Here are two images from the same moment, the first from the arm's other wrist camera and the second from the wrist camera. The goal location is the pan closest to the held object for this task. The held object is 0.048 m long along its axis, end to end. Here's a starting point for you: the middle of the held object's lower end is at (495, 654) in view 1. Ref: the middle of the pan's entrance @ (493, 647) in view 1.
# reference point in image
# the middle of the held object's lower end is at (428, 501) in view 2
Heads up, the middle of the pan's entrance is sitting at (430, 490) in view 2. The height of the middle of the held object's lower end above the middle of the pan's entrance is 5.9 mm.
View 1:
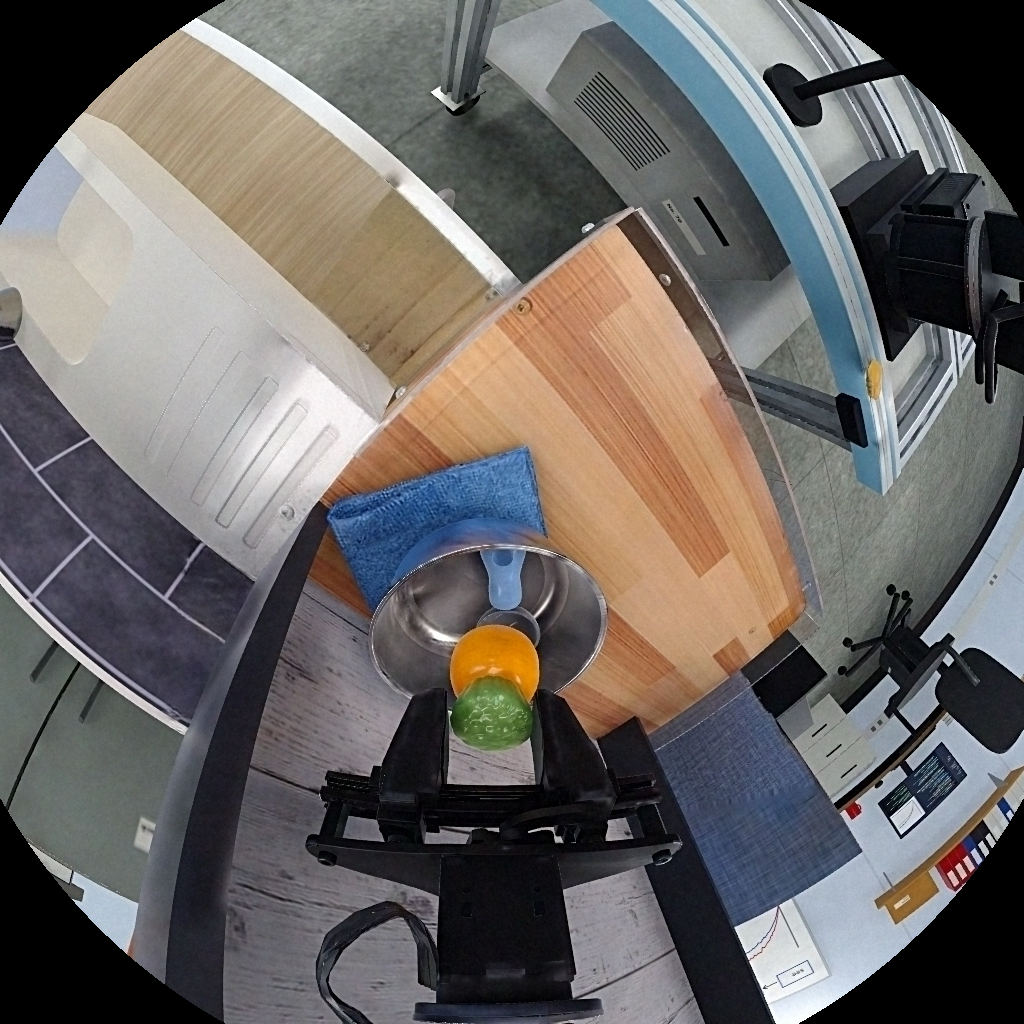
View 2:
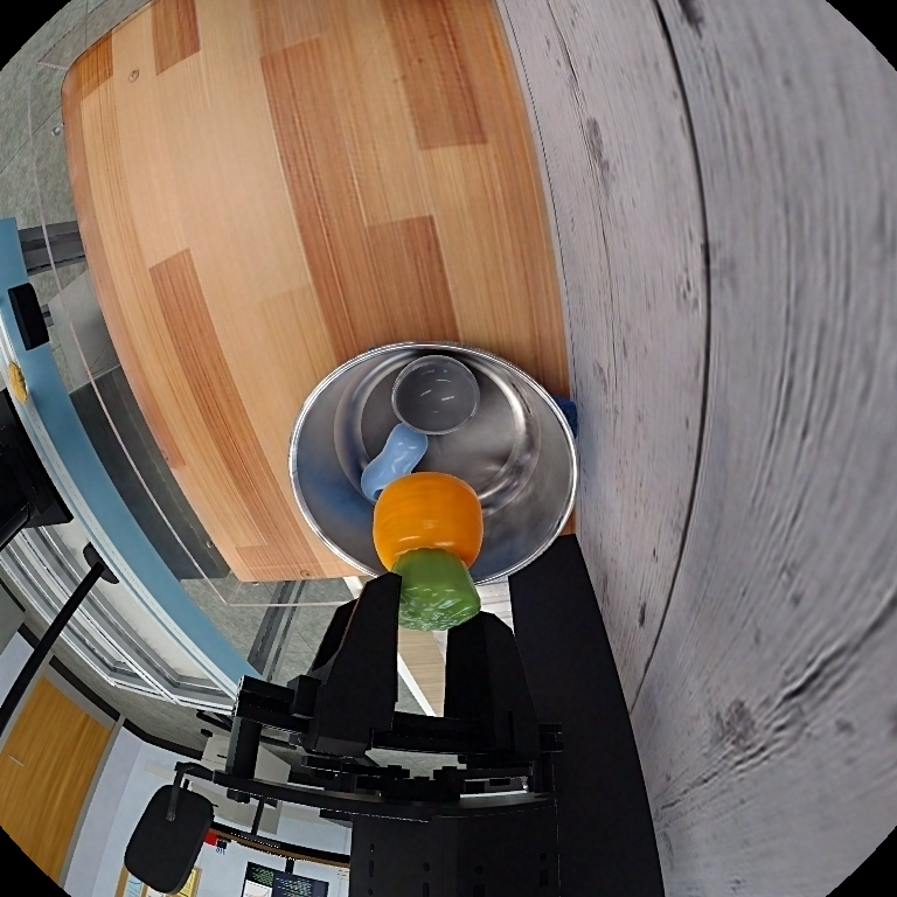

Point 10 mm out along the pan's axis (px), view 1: (496, 662)
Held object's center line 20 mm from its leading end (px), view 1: (494, 683)
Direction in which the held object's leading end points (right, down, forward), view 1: [-0.02, -0.30, 0.95]
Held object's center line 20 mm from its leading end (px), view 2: (427, 546)
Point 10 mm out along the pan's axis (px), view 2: (428, 506)
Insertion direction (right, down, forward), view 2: [0.02, -0.49, 0.87]
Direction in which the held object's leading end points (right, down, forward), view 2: [-0.03, -0.68, 0.73]
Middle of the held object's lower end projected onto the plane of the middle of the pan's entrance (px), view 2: (429, 492)
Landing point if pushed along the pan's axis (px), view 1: (493, 645)
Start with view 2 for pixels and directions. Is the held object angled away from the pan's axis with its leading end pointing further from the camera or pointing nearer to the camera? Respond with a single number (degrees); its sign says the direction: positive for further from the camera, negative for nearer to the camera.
-13
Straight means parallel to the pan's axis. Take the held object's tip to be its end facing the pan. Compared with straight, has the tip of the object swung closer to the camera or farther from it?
closer
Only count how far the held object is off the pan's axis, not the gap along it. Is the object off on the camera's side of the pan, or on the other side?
the other side
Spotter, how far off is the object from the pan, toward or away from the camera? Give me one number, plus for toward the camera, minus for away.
-1 mm
